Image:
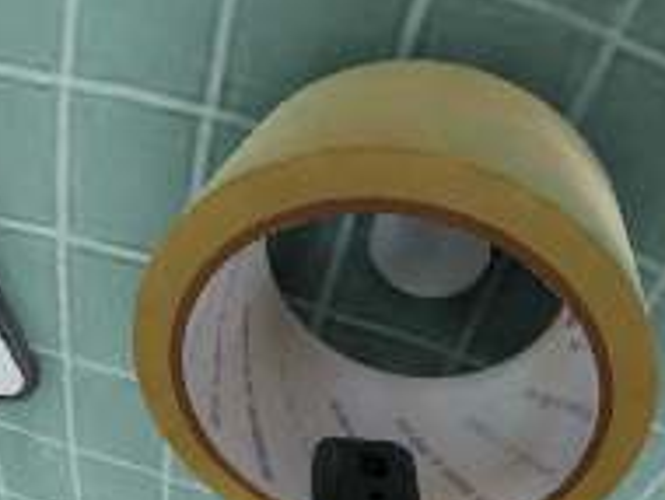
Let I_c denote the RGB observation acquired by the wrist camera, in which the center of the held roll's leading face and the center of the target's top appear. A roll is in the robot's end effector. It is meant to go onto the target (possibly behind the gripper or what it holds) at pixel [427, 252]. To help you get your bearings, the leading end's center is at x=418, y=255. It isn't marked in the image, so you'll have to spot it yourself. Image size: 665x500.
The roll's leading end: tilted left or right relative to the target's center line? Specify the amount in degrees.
0 degrees
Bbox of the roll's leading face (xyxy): [224, 59, 622, 406]
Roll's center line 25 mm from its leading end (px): x=405, y=313
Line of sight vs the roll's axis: 30 degrees
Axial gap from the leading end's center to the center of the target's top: 2 mm
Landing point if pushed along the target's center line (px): x=418, y=252
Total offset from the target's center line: 2 mm
